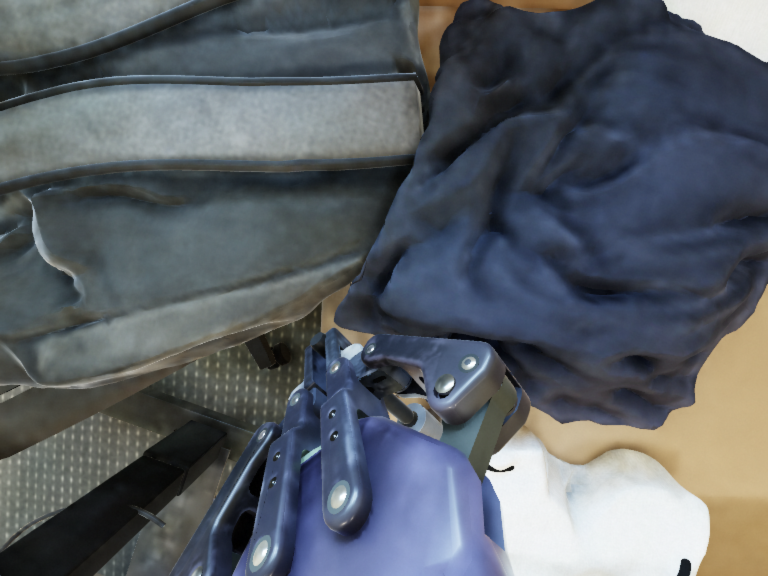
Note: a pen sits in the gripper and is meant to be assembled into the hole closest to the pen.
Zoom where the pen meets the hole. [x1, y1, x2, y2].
[350, 360, 450, 460]
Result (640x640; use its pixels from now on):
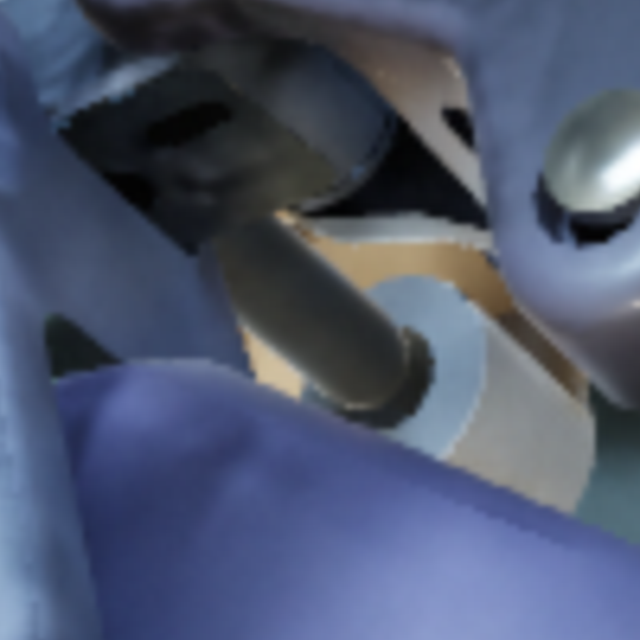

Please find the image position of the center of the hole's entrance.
(389, 377)

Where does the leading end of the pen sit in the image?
(374, 369)

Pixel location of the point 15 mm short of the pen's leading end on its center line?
(298, 303)

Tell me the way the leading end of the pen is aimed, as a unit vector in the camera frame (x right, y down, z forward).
[0.58, 0.67, 0.47]

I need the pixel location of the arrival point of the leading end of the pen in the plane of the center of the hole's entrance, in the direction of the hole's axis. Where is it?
(401, 392)

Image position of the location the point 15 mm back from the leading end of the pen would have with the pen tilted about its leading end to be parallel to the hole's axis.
(297, 301)

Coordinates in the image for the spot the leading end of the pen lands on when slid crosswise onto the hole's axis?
(362, 354)

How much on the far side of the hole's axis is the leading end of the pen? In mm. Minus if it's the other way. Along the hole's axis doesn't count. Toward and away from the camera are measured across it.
-2.6
